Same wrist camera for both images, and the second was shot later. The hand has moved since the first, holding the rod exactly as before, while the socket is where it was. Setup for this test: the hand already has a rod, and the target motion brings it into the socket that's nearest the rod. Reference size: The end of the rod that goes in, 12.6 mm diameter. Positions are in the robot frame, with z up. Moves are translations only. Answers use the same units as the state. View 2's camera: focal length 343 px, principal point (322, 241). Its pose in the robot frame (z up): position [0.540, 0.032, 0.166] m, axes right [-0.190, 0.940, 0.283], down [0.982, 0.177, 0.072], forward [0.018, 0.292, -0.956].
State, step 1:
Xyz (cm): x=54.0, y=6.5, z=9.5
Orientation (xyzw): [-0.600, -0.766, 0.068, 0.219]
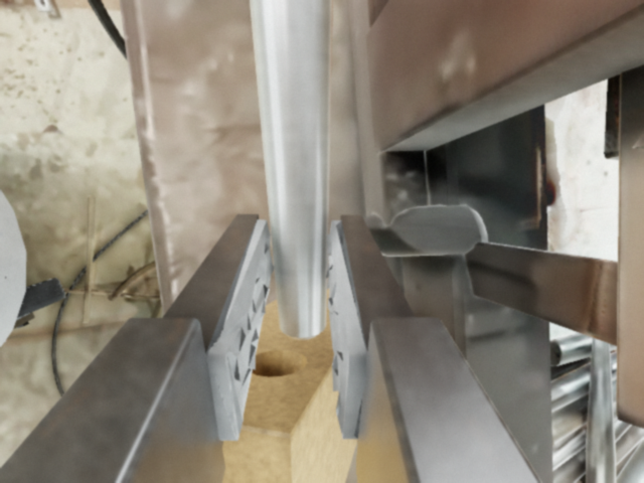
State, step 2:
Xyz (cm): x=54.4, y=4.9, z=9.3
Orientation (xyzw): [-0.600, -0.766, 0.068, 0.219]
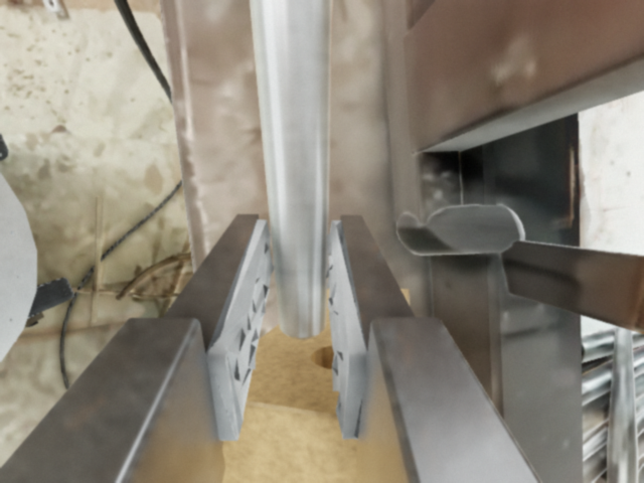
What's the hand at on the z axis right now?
9.3 cm

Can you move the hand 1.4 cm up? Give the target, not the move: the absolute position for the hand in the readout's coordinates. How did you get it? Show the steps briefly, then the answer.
Now at x=54.4, y=4.9, z=9.3
Move by x=0.0, y=0.0, z=1.4
x: 54.4 + 0.0 = 54.4
y: 4.9 + 0.0 = 4.9
z: 9.3 + 1.4 = 10.7
Answer: x=54.4, y=4.9, z=10.7

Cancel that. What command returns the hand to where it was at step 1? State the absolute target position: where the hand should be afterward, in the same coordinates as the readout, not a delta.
x=54.0, y=6.5, z=9.5

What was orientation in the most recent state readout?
[-0.600, -0.766, 0.068, 0.219]
